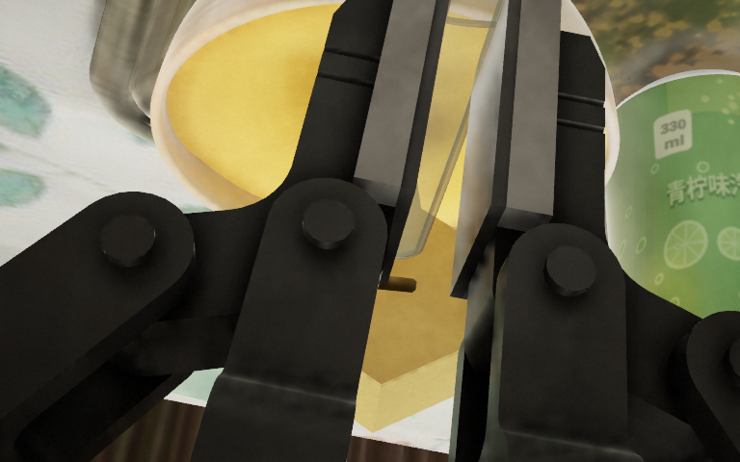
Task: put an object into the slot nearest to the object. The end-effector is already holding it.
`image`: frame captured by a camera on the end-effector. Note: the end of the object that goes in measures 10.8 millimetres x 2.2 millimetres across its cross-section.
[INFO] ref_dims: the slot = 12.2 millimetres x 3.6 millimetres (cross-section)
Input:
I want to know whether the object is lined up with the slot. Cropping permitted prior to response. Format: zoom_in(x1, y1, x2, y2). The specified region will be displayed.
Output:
zoom_in(340, 230, 440, 330)
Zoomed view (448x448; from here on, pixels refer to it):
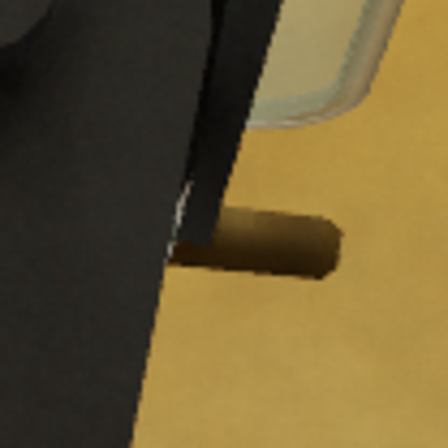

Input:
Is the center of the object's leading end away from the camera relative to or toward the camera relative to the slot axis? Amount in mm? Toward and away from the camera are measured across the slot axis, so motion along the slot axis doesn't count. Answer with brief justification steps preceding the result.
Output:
Leading end at x=235, y=120, slot at x=220, y=237
Gap along the axis ≈ 15.6 mm
Pushed straight in, it lands at x=212, y=266
Its miss has a component of 29.7 px toward the camera
Scale that way ≈ 18.17 px/mm
Offset = 29.7 / 18.17 = 1.6 mm
=> Toward, 1.6 mm

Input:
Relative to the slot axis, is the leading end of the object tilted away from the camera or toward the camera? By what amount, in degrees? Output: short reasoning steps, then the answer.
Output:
If it were straight, the object would be seen about 28° from end-on
It's seen about 27° from end-on
Its tail end leans 28 - 27 = 1° toward the camera, so its leading end points away from the camera
=> Away, 1 degree

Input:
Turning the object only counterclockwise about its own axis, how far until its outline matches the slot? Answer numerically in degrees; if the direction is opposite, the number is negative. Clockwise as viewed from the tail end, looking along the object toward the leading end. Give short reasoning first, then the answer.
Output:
Across its leading end, its midline runs from x=151, y=114 to x=318, y=126
Matched to the slot, that would run from x=151, y=109 to x=318, y=131
So it's rolled about 4° counterclockwise
=> -4

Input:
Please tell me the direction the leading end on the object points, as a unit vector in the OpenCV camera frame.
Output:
[-0.12, 0.46, 0.88]

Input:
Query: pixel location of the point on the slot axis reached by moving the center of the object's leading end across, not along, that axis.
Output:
x=243, y=90

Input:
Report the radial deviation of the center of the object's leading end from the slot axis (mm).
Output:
1.6 mm
